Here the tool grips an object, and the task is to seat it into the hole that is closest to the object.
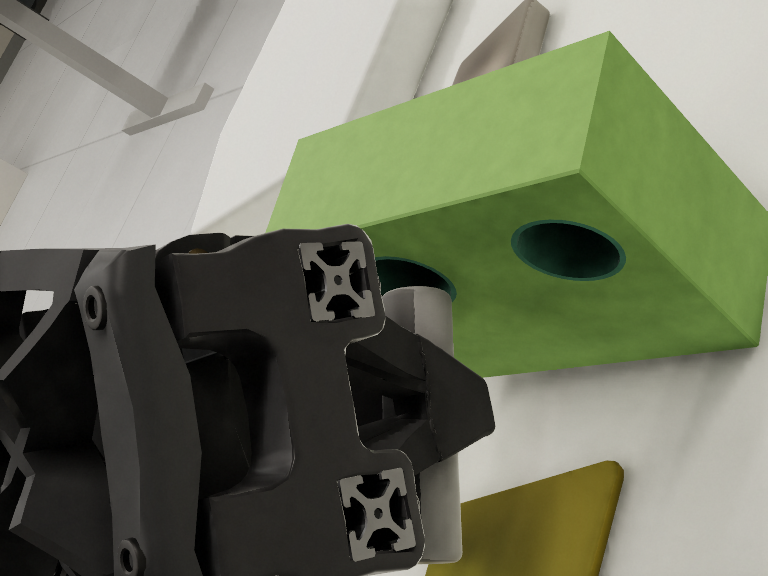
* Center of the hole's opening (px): (406, 283)
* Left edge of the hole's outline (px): (362, 270)
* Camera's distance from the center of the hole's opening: 26.4 cm
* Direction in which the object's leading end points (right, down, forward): [-0.02, -0.96, 0.28]
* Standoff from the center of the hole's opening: 5.6 mm
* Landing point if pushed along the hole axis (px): (421, 272)

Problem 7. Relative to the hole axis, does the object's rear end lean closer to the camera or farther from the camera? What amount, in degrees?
Farther, 9°

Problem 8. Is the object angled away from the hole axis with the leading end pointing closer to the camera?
Yes

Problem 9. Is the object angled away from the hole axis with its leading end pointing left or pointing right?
Left

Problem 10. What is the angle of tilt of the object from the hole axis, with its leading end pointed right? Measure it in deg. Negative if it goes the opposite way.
-17

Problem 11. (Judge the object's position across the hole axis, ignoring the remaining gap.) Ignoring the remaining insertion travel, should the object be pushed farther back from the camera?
Yes.

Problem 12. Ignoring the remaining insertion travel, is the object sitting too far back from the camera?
No.
